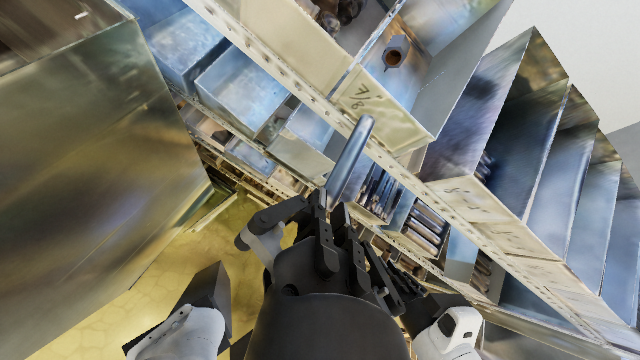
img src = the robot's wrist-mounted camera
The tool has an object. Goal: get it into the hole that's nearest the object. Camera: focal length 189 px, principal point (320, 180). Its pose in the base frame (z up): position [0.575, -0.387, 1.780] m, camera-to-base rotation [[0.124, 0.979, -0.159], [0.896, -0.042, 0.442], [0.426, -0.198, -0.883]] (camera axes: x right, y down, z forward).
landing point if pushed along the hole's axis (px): (394, 54)
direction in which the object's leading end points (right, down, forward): [0.45, -0.86, 0.23]
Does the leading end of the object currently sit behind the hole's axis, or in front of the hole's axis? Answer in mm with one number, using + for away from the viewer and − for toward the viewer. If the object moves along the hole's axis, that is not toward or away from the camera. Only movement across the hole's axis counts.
-5.6
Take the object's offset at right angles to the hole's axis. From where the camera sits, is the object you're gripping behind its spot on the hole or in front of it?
In front
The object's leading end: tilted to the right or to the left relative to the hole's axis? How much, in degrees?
right, 4°
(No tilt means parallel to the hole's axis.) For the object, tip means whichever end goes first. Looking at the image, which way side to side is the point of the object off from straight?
Right
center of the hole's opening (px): (393, 57)
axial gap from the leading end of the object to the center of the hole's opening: 139.8 mm
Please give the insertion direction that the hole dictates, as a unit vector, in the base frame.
[-0.84, 0.55, 0.00]
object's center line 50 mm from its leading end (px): (351, 151)
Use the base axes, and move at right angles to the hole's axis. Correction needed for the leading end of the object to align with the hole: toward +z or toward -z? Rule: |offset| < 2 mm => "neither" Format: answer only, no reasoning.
-z
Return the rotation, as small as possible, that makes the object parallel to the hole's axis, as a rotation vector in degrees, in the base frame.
[-5, -8, 0]
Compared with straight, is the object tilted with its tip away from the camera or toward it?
It's tilted with its tip toward the camera.
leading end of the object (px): (368, 119)
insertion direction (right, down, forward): [0.39, -0.84, 0.38]
